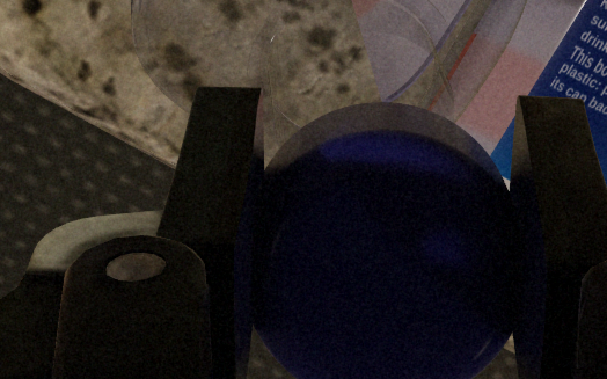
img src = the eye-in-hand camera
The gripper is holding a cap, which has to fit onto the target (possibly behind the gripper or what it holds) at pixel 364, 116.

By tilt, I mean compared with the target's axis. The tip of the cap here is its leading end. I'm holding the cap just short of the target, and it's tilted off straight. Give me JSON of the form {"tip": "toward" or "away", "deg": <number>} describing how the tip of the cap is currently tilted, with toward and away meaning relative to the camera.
{"tip": "away", "deg": 16}

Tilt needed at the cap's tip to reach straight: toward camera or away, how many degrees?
Toward, 16°

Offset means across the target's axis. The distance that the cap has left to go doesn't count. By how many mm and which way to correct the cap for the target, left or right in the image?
1.5 mm right

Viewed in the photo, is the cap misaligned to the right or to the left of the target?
Left

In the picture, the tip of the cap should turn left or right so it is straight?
left

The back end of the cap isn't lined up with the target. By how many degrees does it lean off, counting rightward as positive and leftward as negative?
-2°

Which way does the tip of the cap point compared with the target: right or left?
Right
